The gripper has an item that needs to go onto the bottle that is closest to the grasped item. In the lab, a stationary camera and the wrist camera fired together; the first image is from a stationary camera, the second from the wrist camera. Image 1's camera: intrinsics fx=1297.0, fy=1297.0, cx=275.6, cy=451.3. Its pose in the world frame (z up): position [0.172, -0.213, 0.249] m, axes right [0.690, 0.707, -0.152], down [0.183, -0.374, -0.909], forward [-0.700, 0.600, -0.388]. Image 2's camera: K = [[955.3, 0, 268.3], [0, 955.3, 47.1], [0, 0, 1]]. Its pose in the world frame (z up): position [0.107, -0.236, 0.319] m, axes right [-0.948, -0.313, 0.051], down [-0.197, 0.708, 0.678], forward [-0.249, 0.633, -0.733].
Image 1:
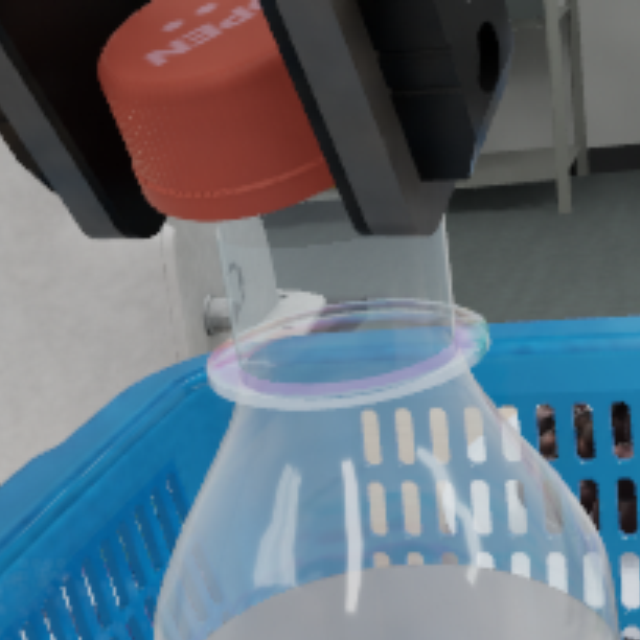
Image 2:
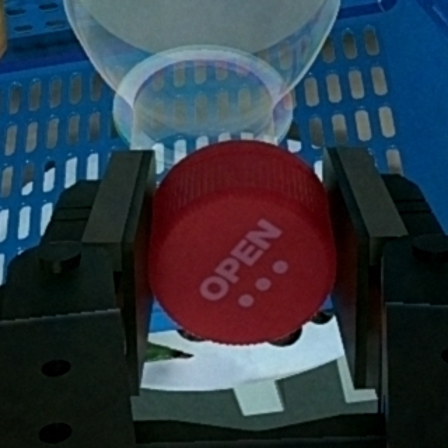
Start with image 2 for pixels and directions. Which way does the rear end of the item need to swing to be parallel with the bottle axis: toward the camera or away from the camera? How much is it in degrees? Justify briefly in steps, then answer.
If it were straight, the item would be seen about 53° from end-on
It's seen about 33° from end-on
Its rear end leans 53 - 33 = 20° toward the camera, so its leading end points away from the camera
Answer: 20° away
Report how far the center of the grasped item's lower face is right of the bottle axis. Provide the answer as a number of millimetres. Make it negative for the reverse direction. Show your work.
Leading end at (240, 217), bottle at (203, 116)
Gap along the axis ≈ 22.7 mm
Pushed straight on, it lands at (236, 114)
Its miss has a component of 33.6 px right
Scale that way ≈ 5.61 px/mm
Offset = 33.6 / 5.61 = 6.0 mm
Answer: 6.0
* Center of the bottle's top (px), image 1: (345, 343)
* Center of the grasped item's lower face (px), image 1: (268, 144)
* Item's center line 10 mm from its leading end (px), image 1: (238, 60)
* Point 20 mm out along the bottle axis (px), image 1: (321, 166)
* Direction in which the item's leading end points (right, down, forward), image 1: [0.30, 0.72, 0.63]
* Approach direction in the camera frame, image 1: [0.15, 0.91, 0.39]
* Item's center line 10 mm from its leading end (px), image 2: (242, 254)
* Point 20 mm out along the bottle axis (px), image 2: (203, 205)
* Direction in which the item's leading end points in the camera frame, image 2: [-0.05, -0.39, 0.92]
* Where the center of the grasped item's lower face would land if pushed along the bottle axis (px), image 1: (298, 342)
